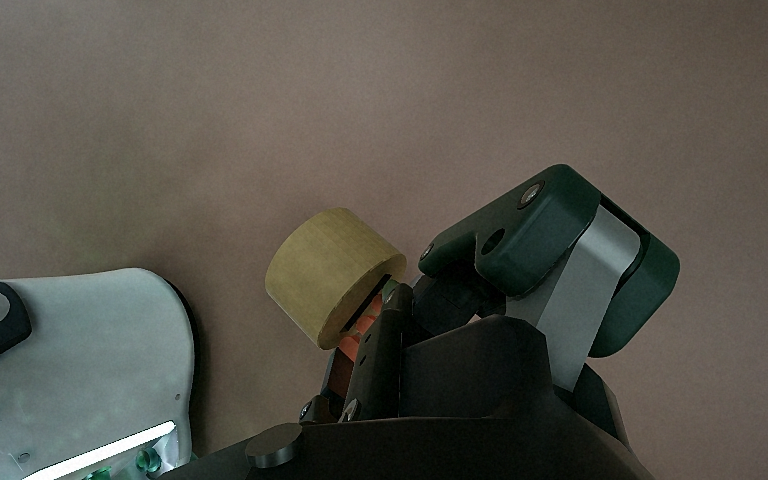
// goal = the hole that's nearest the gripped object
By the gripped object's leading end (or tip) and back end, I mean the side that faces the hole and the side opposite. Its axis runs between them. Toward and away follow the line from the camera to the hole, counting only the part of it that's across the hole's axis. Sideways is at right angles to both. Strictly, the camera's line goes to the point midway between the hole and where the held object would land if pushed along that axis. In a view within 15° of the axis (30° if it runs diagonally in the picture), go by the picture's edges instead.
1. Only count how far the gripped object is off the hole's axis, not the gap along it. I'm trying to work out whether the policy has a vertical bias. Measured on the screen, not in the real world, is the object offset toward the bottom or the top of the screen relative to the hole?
Bottom
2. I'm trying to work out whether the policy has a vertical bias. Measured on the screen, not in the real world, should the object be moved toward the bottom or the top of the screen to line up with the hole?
Top
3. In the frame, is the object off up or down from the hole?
down
